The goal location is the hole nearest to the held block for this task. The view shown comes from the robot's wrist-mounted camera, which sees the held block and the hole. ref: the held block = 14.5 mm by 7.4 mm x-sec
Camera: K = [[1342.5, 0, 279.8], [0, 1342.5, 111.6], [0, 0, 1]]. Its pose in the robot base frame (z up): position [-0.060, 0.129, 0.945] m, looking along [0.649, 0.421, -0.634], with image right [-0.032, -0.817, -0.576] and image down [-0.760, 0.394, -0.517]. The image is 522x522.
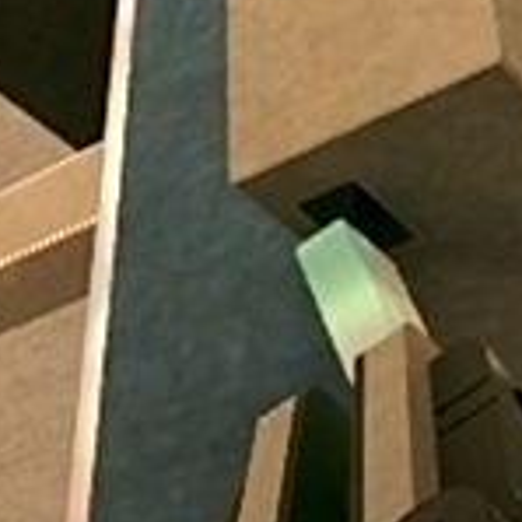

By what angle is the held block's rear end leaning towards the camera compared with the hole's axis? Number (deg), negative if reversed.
2
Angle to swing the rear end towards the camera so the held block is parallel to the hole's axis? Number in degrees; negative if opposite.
-2
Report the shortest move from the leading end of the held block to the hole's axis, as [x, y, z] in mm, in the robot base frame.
[0.0, -1.6, -1.3]
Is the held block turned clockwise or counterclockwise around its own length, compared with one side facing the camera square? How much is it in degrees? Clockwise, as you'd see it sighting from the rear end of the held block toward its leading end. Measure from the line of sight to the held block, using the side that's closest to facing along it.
counterclockwise, 16°
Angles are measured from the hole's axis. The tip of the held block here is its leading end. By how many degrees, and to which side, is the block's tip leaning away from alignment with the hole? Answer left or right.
16 degrees, left
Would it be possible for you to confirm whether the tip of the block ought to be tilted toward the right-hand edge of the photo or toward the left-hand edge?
It ought to be tilted toward the right-hand edge.
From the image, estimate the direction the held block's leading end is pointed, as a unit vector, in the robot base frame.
[0.96, 0.26, 0.11]
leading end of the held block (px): [344, 255]
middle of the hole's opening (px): [357, 221]
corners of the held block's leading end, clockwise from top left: [293, 248], [340, 216], [393, 261], [348, 291]
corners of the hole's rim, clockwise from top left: [294, 205], [353, 179], [418, 237], [361, 261]
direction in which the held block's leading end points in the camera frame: [-0.31, -0.68, 0.67]
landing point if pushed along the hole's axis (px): [342, 221]
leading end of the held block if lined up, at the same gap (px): [360, 255]
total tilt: 16°
